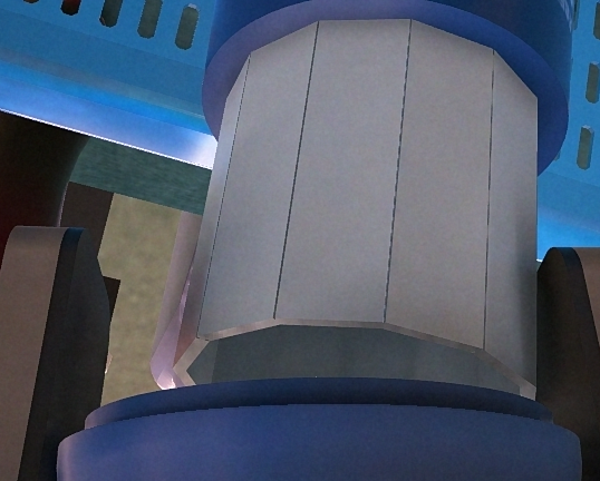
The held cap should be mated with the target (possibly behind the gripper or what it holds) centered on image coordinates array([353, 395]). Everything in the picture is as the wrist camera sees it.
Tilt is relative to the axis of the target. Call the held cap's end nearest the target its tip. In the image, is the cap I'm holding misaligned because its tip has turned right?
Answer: No
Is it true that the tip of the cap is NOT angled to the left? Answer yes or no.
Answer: no
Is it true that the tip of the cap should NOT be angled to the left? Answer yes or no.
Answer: yes
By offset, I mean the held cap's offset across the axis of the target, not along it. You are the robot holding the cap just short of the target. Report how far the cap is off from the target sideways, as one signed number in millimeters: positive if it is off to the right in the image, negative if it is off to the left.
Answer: -3.0 mm
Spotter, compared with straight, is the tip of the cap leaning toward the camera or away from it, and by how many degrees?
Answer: Toward the camera, 8°
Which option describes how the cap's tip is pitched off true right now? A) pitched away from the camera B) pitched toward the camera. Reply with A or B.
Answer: B
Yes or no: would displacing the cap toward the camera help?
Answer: No
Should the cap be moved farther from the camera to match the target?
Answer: Yes
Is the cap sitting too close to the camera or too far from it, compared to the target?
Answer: Too close
